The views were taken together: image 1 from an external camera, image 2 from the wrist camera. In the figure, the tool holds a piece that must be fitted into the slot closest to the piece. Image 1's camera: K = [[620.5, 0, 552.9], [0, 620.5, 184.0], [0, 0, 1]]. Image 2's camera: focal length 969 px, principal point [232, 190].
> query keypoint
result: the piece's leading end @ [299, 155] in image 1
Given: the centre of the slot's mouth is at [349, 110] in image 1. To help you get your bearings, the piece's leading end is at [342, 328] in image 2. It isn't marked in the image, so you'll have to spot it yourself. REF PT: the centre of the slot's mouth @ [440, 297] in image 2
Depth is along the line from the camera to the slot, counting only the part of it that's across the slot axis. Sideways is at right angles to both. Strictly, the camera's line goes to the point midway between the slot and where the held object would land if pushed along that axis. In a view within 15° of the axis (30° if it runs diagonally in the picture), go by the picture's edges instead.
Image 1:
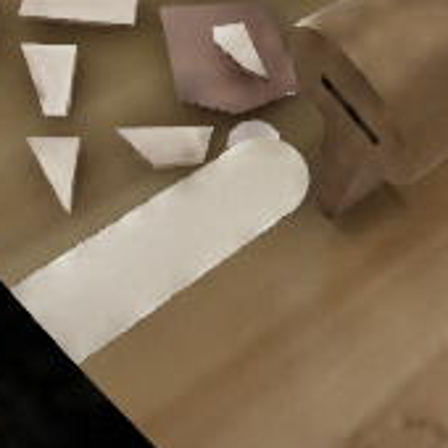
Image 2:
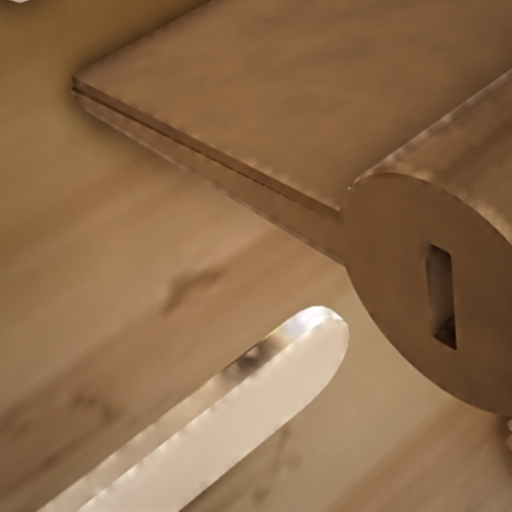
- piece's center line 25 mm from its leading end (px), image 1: [97, 290]
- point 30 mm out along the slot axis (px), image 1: [106, 266]
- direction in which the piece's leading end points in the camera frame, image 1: [0.66, -0.59, 0.46]
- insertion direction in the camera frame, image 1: [0.66, -0.58, 0.47]
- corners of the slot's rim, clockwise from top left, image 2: [423, 239], [451, 253], [456, 351], [431, 336]
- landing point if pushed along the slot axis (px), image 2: [403, 279]
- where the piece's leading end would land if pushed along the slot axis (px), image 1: [348, 123]
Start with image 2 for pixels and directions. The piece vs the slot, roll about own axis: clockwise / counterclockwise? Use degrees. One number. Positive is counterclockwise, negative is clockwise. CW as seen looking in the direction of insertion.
-10
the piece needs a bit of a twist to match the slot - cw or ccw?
ccw
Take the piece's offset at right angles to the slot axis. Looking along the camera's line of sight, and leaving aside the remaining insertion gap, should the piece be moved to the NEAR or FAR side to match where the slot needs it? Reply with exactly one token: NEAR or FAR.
NEAR
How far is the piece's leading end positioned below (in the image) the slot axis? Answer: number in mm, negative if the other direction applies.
-3
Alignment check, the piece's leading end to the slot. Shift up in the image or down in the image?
down
